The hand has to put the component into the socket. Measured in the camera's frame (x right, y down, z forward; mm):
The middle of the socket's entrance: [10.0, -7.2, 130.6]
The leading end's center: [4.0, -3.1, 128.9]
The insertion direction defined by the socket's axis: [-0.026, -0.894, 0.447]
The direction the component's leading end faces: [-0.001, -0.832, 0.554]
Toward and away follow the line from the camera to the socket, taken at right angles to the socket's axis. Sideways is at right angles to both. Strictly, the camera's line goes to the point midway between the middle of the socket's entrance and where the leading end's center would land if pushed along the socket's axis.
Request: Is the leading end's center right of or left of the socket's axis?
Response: left
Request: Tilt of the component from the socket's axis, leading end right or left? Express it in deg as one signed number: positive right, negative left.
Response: 1
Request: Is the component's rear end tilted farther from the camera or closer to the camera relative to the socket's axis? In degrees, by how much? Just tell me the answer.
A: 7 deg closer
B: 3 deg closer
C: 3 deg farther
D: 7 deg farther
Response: A
